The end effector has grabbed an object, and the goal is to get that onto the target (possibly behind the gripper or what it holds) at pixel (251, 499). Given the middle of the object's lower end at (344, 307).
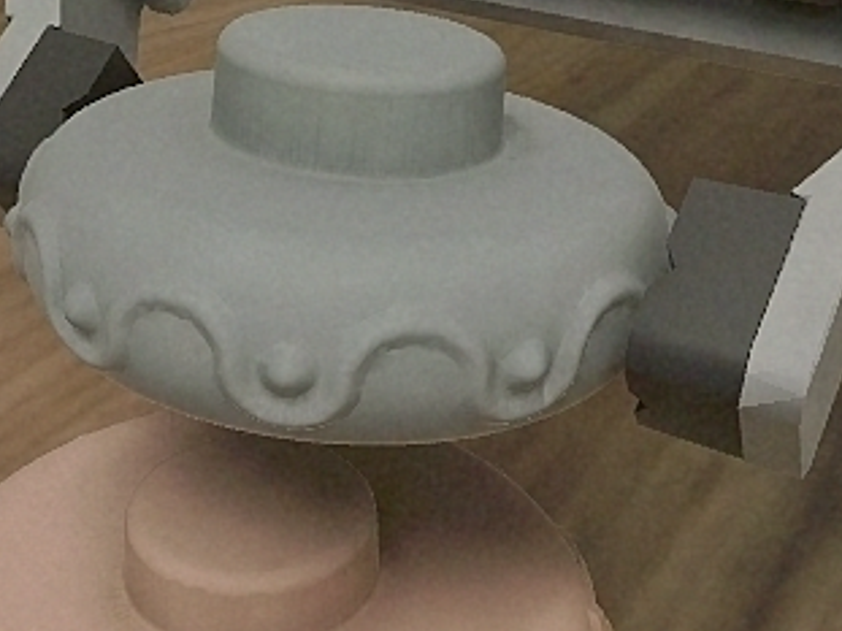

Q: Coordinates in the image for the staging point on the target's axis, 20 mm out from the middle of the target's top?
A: (248, 330)

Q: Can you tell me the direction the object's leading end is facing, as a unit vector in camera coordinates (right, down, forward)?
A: [-0.08, 0.91, 0.41]

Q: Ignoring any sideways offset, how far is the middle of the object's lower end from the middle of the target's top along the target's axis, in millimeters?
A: 21 mm

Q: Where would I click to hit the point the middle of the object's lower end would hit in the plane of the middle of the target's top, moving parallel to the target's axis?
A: (341, 484)

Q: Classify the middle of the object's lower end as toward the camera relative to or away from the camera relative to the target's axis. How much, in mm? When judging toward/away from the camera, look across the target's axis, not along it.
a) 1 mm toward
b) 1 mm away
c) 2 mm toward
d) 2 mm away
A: d

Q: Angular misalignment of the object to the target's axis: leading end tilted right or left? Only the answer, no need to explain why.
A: Left

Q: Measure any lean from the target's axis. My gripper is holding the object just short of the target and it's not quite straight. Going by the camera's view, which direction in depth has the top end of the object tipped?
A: Away from the camera

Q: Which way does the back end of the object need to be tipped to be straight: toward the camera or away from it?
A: The back end needs to be tipped toward the camera.

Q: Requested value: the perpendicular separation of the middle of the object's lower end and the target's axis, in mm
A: 10 mm
